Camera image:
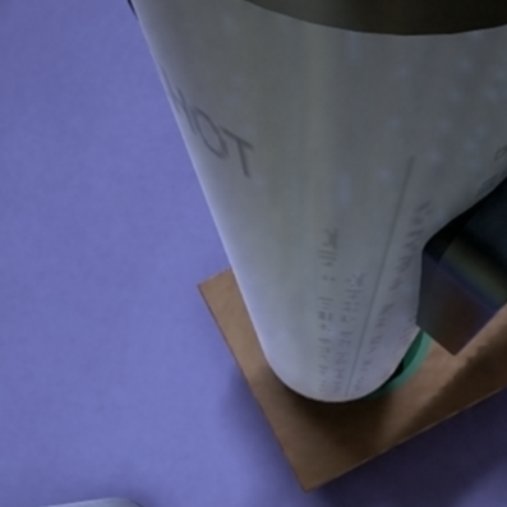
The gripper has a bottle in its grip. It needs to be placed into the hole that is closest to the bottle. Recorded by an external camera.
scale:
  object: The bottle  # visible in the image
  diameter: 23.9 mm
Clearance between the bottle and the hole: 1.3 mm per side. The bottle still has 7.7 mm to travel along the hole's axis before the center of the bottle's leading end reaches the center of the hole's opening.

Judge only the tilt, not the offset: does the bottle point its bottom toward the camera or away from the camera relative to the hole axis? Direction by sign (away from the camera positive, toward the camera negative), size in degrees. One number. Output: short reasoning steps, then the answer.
Bottom at (333, 337)
30 mm back along its center line: (343, 232)
If it were straight, that would be at (320, 252)
The difference has a component of 19.3 px away from the camera
At about 9.42 px/mm, that's 19.3 / 9.42 = 2.0 mm
Its top leans asin(2.0 / 30) = 4° that way, so its bottom points toward the camera
=> -4
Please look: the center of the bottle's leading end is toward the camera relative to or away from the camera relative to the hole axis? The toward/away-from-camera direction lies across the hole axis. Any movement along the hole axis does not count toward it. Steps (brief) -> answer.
Bottom at (333, 337), hole at (354, 322)
Gap along the axis ≈ 7.7 mm
Pushed straight in, it lands at (334, 349)
Its miss has a component of 25.5 px toward the camera
Scale that way ≈ 5.18 px/mm
Offset = 25.5 / 5.18 = 4.9 mm
=> toward
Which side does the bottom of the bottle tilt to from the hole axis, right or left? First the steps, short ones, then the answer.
Bottom at (333, 337)
30 mm back along its center line: (343, 232)
If it were straight, that would be at (320, 252)
The difference has a component of 23.6 px right
At about 9.74 px/mm, that's 23.6 / 9.74 = 2.4 mm
Its top leans asin(2.4 / 30) = 5° that way, so its bottom points left
=> left
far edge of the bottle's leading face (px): (329, 273)
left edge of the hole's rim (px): (284, 327)
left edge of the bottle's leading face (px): (264, 339)
